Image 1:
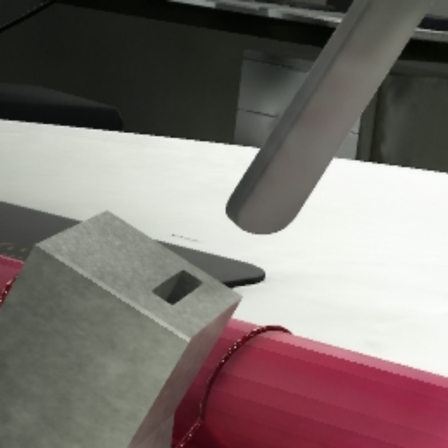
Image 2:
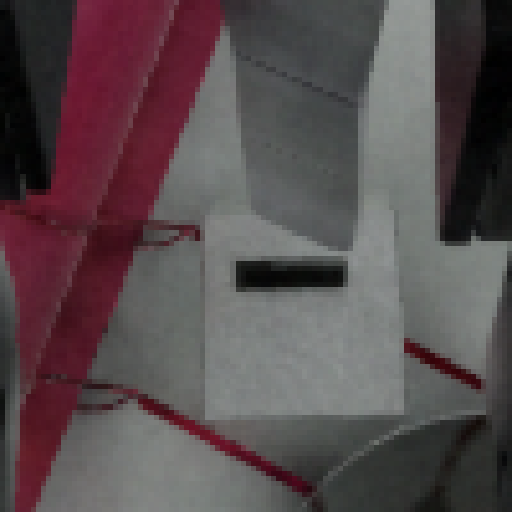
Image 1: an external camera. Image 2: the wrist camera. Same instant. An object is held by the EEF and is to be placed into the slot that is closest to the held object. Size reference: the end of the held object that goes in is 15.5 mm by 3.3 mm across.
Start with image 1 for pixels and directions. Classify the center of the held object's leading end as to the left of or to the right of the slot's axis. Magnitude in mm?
5 mm right
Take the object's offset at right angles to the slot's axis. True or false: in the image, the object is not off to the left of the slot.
True
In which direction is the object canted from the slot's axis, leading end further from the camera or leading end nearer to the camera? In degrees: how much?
0 degrees
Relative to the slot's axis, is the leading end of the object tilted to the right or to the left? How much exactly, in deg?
2 degrees left
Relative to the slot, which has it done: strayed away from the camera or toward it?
toward
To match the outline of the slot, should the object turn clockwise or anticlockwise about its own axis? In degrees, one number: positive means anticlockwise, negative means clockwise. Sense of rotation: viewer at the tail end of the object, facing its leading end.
25
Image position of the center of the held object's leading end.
[249, 228]
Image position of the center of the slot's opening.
[178, 286]
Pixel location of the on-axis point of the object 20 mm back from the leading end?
[317, 123]
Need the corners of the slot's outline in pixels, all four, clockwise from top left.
[149, 291], [182, 269], [204, 282], [172, 305]
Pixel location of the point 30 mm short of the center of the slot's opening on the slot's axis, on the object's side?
[269, 130]
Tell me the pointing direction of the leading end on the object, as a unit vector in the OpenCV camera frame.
[-0.56, 0.79, 0.24]
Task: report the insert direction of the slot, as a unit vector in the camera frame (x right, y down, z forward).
[-0.53, 0.81, 0.26]
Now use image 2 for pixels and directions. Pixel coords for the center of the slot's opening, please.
[290, 273]
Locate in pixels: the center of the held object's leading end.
[303, 224]
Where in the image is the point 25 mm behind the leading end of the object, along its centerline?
[301, 199]
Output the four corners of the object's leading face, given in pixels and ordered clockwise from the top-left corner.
[266, 194], [349, 231], [341, 254], [257, 217]
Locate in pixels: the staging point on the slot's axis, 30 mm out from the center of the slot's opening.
[289, 258]
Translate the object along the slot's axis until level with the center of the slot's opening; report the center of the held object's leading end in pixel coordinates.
[303, 233]
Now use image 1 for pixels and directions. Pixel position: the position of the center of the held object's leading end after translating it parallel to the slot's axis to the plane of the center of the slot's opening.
[202, 308]
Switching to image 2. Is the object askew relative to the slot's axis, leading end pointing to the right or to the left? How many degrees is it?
1 degree right
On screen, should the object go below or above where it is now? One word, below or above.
below
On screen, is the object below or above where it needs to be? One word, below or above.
above
